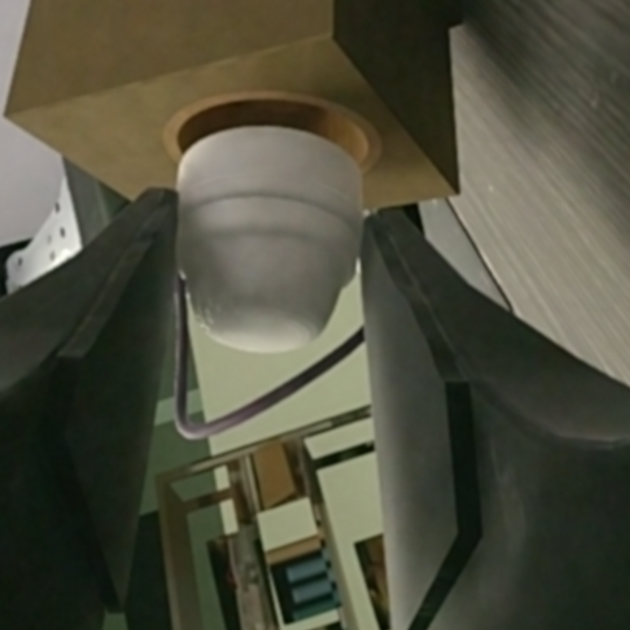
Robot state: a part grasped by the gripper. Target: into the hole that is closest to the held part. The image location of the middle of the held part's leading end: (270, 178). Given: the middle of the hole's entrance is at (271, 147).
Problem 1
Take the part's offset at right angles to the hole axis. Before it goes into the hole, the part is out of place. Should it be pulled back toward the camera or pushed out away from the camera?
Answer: Pushed out
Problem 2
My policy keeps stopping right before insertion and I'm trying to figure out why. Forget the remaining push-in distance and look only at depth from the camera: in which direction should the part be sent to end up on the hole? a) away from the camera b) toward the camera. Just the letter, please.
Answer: a
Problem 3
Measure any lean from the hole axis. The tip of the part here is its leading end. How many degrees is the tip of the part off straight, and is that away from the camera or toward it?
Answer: 7°, away from the camera
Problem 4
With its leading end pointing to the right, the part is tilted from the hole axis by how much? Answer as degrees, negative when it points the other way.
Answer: 0
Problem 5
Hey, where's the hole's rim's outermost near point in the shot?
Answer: (274, 98)
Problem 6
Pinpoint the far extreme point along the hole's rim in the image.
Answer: (269, 187)
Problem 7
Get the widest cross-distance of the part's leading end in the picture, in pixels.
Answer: 182 px
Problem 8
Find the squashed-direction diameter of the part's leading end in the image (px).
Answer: 97 px
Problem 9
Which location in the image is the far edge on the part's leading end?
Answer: (267, 222)
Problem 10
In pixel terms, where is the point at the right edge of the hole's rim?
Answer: (367, 152)
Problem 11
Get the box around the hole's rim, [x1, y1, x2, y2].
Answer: [176, 98, 367, 187]
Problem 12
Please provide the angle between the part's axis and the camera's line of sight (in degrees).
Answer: 58 degrees
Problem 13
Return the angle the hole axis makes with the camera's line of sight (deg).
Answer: 63 degrees
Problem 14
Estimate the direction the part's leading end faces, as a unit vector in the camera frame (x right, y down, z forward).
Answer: [0.07, -0.79, 0.60]
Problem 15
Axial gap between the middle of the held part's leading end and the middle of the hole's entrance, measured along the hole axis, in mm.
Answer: 8.3 mm
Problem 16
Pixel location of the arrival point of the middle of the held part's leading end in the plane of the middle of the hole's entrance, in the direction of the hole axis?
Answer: (272, 138)
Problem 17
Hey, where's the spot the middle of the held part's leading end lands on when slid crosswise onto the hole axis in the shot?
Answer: (269, 186)
